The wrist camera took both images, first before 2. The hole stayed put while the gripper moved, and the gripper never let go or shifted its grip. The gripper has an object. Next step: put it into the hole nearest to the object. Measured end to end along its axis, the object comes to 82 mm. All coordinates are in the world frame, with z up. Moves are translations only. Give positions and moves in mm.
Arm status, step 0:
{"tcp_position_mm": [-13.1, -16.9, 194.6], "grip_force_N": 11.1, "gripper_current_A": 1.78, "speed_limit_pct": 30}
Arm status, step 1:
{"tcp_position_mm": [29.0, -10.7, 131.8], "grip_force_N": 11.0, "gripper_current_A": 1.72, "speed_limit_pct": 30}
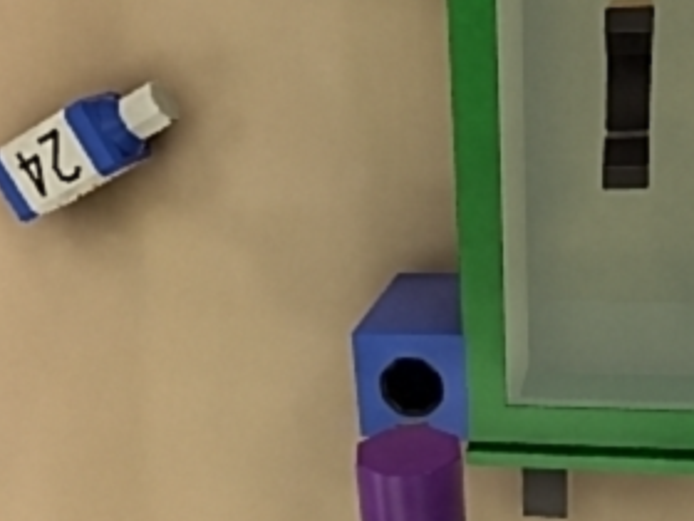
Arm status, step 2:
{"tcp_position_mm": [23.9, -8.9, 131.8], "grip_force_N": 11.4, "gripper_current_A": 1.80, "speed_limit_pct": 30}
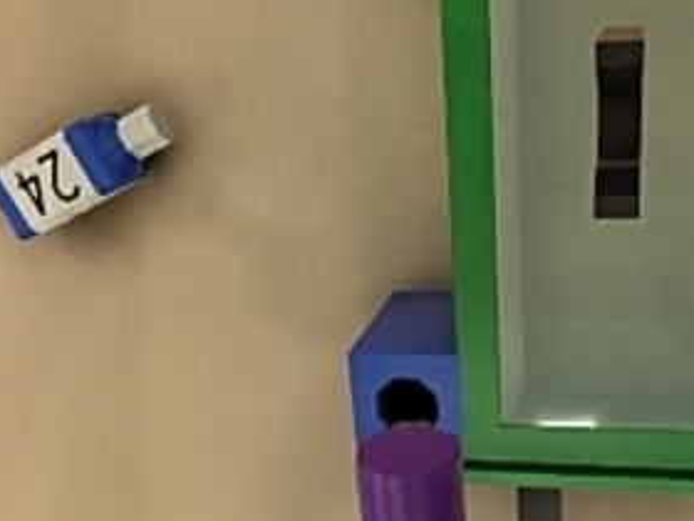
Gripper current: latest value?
1.80 A
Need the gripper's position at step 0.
[-13.1, -16.9, 194.6]
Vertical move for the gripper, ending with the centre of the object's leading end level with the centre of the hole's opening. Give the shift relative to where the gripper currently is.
[0.0, 0.0, -18.3]
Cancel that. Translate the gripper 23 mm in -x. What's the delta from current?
[-23.0, 0.0, 0.0]
